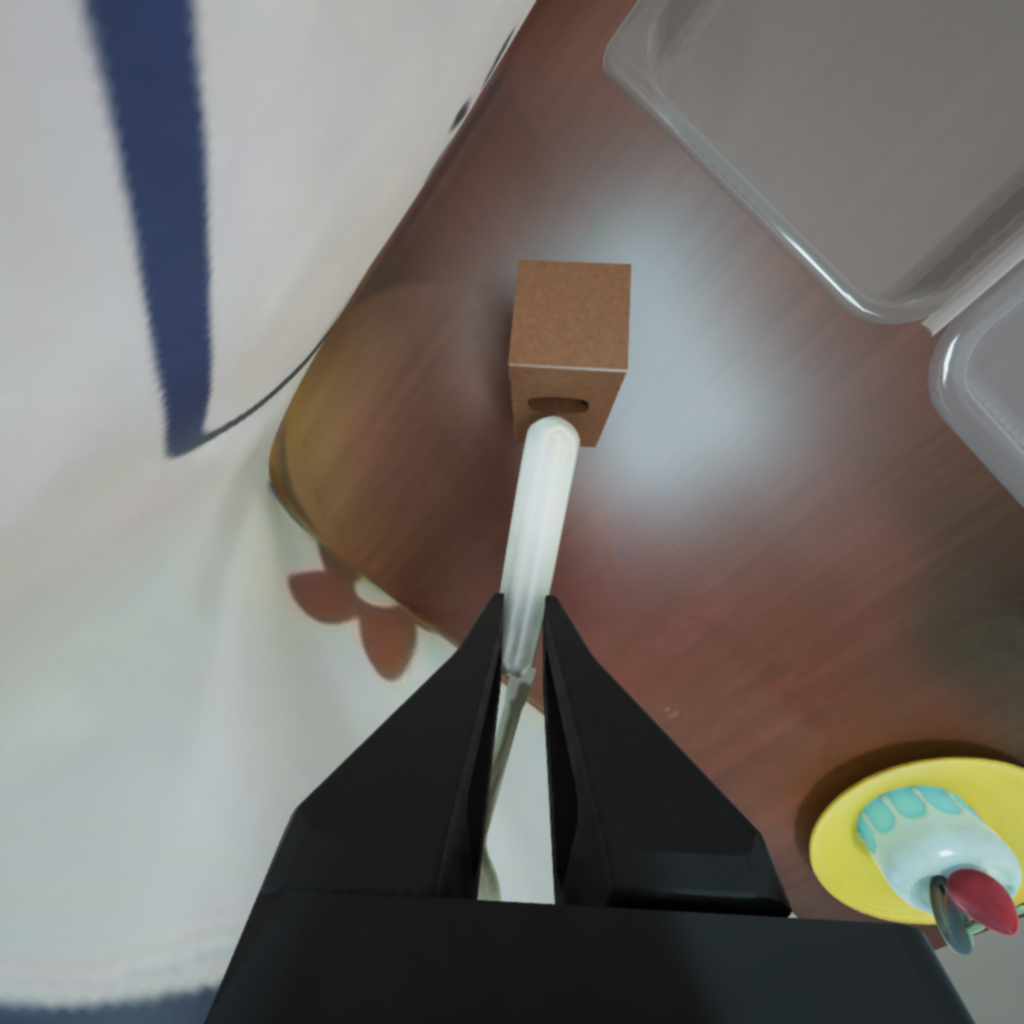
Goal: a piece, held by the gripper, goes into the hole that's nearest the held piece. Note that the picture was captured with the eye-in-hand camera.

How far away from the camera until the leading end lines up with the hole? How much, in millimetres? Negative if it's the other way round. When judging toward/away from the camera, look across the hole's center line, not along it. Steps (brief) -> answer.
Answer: Leading end at [557, 418], hole at [558, 405]
Gap along the axis ≈ 6.0 mm
Pushed straight in, it lands at [558, 401]
Its miss has a component of 3.9 px nearer to the camera
Scale that way ≈ 1.42 px/mm
Offset = 3.9 / 1.42 = 2.7 mm
Answer: 2.7

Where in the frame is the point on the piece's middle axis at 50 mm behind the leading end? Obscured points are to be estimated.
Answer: [527, 569]

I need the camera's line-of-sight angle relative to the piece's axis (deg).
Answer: 64°

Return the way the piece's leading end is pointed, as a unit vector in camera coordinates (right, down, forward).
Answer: [0.20, -0.96, 0.21]
